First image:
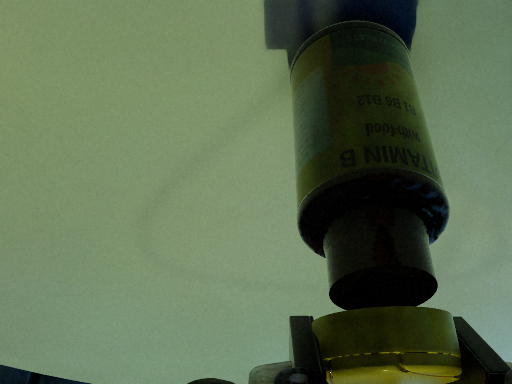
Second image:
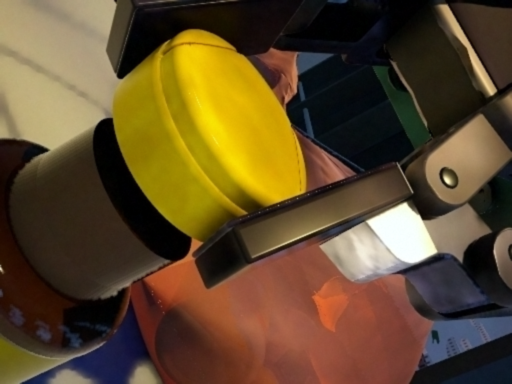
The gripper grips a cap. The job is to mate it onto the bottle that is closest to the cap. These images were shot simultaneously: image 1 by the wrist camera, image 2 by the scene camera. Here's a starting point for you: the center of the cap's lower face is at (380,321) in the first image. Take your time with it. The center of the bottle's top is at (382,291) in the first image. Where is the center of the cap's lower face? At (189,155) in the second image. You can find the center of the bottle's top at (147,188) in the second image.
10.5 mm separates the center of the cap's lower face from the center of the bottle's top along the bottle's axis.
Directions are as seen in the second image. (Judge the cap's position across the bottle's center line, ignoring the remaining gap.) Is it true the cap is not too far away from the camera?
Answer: No

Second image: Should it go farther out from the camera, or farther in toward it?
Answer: Farther in toward the camera, 2.6 mm.
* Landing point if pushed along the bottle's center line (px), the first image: (375,288)
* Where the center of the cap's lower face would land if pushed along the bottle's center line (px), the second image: (147,178)
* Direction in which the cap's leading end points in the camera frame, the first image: [-0.01, -0.91, 0.42]

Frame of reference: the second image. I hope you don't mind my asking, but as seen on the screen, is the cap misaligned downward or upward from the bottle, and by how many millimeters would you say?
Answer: Upward, 1.6 mm

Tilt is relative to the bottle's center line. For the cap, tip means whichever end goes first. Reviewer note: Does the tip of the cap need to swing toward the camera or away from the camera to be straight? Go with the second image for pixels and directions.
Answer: The tip needs to swing 12.5° toward the camera.
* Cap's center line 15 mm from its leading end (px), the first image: (386,376)
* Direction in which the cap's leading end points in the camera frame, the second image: [-0.78, 0.43, 0.45]
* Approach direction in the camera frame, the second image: [-0.86, 0.44, 0.24]
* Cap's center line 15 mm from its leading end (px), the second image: (247,119)
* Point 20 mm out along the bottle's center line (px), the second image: (231,142)
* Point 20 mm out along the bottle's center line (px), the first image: (392,356)

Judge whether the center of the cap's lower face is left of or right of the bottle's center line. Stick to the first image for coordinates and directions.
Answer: Left

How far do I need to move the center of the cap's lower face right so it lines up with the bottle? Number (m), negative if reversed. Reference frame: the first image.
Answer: +0.0018
